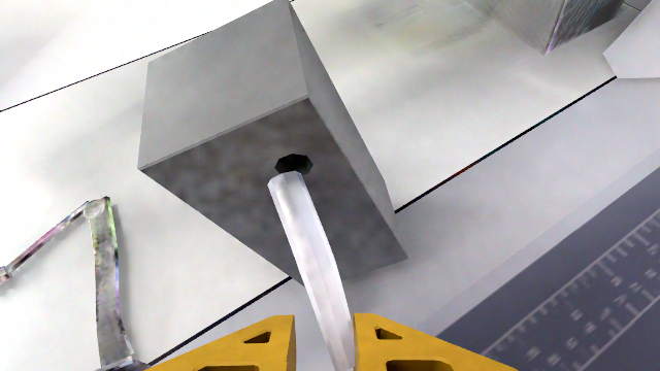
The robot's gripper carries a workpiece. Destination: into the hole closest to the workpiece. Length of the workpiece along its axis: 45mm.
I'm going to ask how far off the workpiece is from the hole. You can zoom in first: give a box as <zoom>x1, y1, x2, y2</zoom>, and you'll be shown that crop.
<zoom>220, 120, 430, 330</zoom>
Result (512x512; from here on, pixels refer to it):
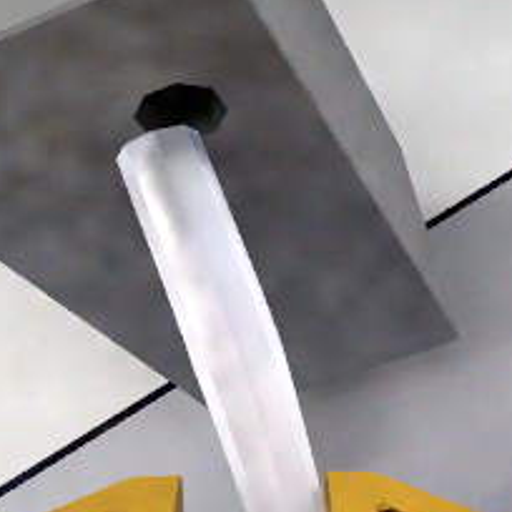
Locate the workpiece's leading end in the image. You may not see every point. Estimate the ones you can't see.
(157, 144)
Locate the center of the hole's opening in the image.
(181, 114)
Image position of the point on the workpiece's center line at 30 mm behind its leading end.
(264, 439)
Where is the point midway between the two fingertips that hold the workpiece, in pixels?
(254, 506)
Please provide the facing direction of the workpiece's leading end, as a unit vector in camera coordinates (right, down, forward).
[-0.35, -0.89, 0.28]
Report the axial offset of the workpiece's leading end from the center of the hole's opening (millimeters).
3.4 mm
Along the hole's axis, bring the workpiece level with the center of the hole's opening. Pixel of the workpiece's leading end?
(153, 118)
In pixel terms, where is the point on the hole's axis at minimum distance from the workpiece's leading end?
(185, 140)
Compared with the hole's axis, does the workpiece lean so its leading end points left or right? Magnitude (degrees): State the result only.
Left, 11°
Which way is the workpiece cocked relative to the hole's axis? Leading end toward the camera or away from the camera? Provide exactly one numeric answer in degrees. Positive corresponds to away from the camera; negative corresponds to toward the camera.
-17
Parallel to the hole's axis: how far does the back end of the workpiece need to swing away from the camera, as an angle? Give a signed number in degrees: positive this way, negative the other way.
-17
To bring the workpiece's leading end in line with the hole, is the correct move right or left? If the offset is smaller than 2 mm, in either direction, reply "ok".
Right
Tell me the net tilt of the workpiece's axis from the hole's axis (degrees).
20°
